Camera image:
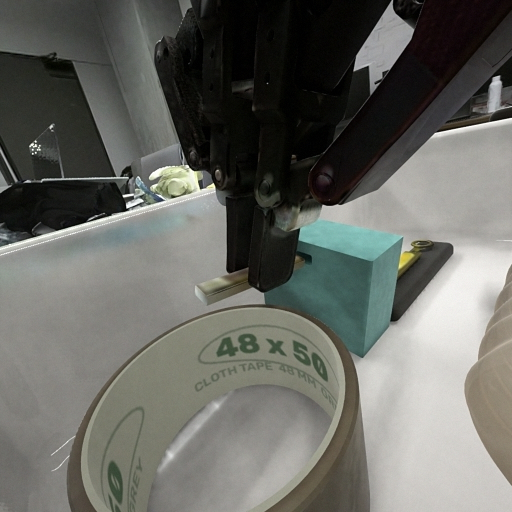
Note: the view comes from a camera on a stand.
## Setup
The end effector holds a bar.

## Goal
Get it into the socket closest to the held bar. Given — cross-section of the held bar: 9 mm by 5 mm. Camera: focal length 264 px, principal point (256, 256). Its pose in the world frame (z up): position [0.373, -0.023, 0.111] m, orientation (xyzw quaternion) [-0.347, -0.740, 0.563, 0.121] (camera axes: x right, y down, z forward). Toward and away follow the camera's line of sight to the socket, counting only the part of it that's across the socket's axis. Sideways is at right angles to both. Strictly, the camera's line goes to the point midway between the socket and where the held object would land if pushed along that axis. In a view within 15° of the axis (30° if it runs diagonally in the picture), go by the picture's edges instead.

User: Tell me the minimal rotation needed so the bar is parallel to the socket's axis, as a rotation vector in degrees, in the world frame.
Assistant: [0, 9, -2]

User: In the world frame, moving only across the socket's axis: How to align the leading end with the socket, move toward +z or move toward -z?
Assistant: -z

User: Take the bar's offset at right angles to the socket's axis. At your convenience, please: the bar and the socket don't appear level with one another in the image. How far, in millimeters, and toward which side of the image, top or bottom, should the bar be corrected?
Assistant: Toward the bottom, 1 mm

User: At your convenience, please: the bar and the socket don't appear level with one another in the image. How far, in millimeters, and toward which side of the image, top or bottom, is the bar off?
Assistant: Toward the top, 1 mm

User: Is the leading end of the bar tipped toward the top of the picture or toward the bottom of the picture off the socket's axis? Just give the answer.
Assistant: down

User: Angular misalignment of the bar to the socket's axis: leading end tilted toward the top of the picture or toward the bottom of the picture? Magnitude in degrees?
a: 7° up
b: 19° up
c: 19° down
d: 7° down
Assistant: d

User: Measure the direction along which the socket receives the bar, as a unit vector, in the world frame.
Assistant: [-1.00, 0.00, 0.00]

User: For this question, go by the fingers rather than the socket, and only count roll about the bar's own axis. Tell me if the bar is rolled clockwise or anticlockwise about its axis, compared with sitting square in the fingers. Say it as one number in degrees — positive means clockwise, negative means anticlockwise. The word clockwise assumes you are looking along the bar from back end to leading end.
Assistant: 6

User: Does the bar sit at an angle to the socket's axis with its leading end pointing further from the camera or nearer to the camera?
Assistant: further
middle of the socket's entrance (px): (304, 258)
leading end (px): (298, 259)
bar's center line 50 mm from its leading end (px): (220, 288)
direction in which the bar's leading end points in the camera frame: [0.73, -0.22, 0.64]
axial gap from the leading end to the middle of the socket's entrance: 5 mm
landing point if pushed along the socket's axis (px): (304, 255)
